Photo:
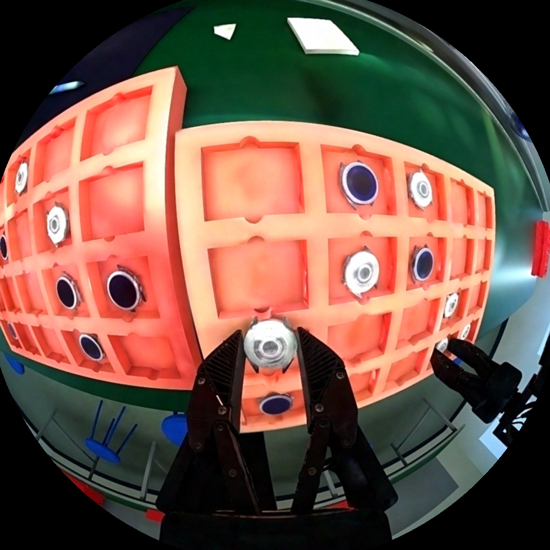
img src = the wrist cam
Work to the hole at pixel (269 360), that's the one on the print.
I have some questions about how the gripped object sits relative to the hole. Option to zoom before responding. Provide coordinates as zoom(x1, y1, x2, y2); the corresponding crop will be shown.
zoom(170, 230, 380, 440)
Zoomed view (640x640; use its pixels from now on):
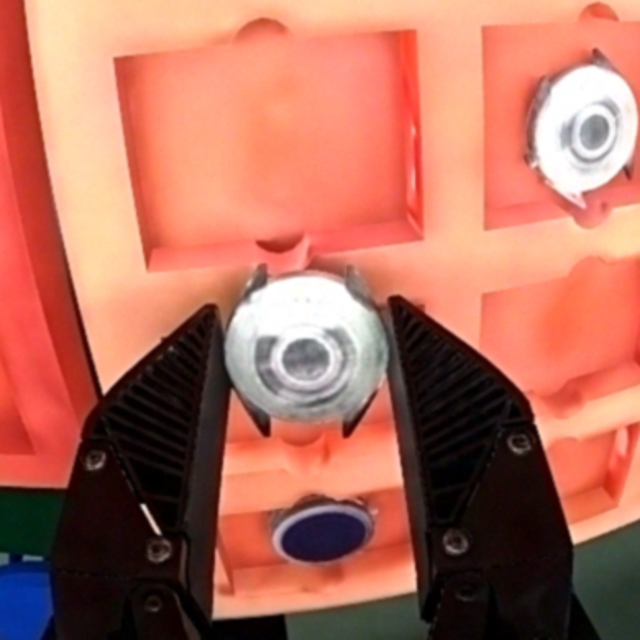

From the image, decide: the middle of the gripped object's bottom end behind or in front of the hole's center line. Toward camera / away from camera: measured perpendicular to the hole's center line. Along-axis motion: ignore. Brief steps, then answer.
Leading end at (306, 343), hole at (303, 399)
Gap along the axis ≈ 18.0 mm
Pushed straight in, it lands at (297, 309)
Its miss has a component of 88.6 px toward the viewer
Scale that way ≈ 2.65 px/mm
Offset = 88.6 / 2.65 = 33.4 mm
Final answer: in front

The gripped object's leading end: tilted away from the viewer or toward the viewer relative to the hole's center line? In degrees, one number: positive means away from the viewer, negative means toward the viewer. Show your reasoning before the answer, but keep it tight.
Leading end at (306, 343)
10 mm back along its center line: (306, 359)
If it were straight, that would be at (312, 365)
The difference has a component of 6.8 px toward the viewer
At about 3.18 px/mm, that's 6.8 / 3.18 = 2.1 mm
Its back end leans asin(2.1 / 10) = 12° that way, so its leading end points away from the viewer
Final answer: 12

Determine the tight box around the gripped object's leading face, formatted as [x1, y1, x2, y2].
[227, 269, 385, 411]

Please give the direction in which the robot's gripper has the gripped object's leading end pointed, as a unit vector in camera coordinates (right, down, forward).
[-0.01, -0.06, 1.00]

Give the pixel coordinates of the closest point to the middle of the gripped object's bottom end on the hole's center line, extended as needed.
(311, 436)

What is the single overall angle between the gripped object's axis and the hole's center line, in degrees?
14
